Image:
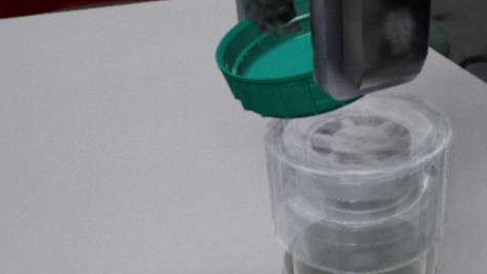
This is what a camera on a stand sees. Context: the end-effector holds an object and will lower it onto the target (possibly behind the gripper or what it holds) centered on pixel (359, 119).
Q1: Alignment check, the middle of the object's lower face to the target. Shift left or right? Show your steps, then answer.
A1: Bottom at (318, 71), target at (359, 119)
Gap along the axis ≈ 13.0 mm
Pushed straight on, it lands at (321, 120)
Its miss has a component of 38.3 px left
Scale that way ≈ 4.07 px/mm
Offset = 38.3 / 4.07 = 9.4 mm
So: Right
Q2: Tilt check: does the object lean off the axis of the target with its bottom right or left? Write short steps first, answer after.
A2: Bottom at (318, 71)
10 mm back along its center line: (306, 35)
If it were straight, that would be at (316, 31)
The difference has a component of 10.2 px left
At about 4.46 px/mm, that's 10.2 / 4.46 = 2.3 mm
Its top leans asin(2.3 / 10) = 13° that way, so its bottom points right
So: Right
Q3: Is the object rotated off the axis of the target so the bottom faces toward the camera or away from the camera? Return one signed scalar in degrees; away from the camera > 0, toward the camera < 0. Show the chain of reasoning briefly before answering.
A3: If it were straight, the object would be seen about 67° from end-on
It's seen about 60° from end-on
Its top leans 67 - 60 = 7° toward the camera, so its bottom points away from the camera
So: 7
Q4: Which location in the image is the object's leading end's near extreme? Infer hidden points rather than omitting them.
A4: (320, 120)
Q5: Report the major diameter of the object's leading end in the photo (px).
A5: 170
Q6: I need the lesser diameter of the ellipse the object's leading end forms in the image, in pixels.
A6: 83
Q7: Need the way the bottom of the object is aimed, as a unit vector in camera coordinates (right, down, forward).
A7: [0.20, 0.79, 0.58]
